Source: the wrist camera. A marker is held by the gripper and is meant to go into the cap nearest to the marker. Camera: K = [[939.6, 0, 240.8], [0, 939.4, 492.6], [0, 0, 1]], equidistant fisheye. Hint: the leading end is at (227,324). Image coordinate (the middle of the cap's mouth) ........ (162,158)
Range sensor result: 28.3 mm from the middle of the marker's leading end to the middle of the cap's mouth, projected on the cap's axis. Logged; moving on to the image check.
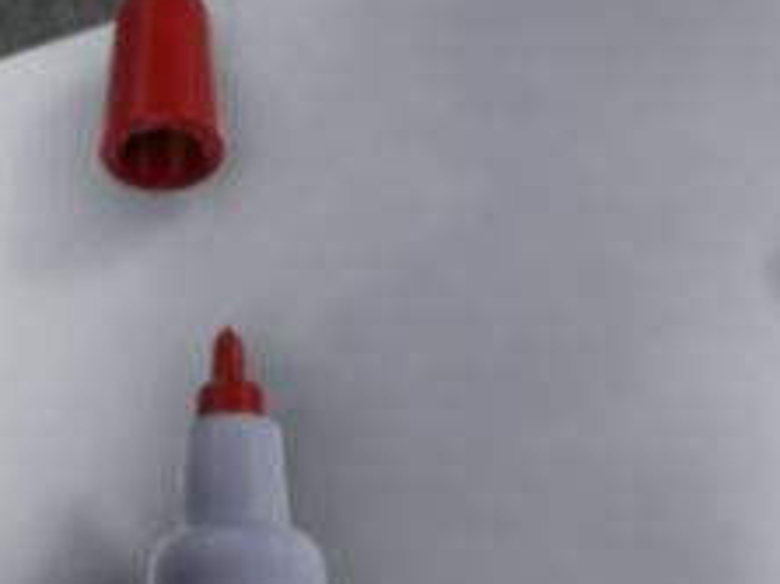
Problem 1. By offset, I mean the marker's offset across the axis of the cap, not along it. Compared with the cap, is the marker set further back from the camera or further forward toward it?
Further forward

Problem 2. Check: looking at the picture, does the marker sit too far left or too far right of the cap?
Too far right

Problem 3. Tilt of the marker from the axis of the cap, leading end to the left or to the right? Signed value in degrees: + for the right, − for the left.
0

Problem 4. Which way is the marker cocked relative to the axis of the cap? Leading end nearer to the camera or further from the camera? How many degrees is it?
0°

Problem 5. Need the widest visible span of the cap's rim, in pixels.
91

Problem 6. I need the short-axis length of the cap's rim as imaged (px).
54

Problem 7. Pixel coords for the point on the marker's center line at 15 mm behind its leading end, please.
(231,455)

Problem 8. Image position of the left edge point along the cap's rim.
(116,160)

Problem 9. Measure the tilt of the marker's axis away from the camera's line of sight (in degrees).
62

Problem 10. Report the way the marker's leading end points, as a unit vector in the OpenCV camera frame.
[-0.04, -0.95, 0.30]

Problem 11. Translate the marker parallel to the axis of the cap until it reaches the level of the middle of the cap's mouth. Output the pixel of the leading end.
(218,123)

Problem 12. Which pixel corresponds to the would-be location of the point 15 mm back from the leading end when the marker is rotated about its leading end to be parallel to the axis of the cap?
(233,455)
